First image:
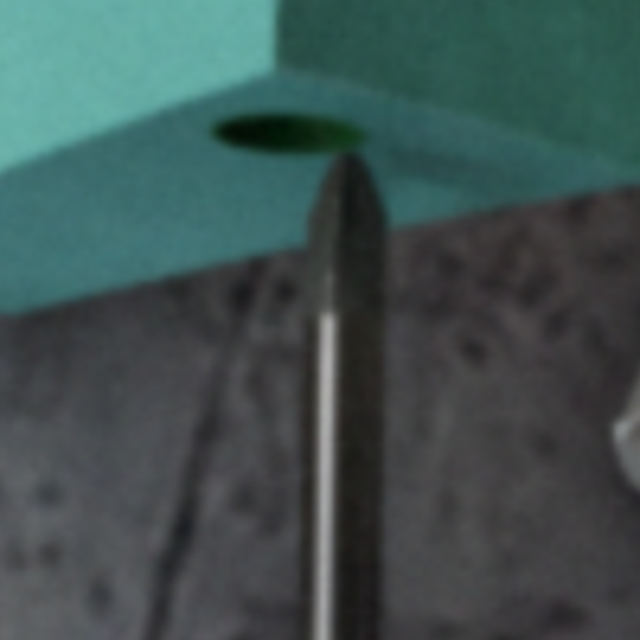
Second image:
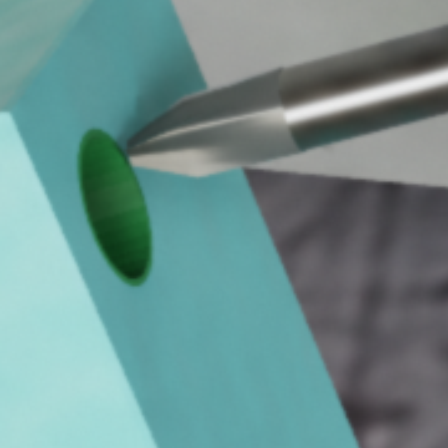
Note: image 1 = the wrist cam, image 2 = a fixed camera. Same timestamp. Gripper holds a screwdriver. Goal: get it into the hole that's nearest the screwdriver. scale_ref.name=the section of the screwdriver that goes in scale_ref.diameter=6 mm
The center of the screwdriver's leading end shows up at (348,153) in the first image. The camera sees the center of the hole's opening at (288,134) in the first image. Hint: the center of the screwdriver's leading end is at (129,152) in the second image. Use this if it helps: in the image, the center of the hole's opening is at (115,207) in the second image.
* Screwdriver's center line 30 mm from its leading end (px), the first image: (341,569)
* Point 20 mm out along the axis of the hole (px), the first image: (275,409)
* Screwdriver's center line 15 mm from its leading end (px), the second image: (335,98)
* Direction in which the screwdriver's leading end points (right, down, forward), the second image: [-0.94, 0.22, 0.26]
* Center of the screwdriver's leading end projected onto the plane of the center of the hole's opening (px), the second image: (115,157)
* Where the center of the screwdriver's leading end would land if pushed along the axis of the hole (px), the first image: (349,138)

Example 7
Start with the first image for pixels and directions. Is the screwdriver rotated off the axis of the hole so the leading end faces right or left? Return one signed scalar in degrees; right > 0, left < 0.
-1.7

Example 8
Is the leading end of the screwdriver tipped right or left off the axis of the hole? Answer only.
Left

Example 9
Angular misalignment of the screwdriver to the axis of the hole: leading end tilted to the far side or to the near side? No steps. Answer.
Near side

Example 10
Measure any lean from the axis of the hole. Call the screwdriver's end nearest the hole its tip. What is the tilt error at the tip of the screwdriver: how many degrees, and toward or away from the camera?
6.2° toward the camera

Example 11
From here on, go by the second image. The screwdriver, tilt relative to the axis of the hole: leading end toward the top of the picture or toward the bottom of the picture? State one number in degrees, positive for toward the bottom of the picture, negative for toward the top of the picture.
-2.2
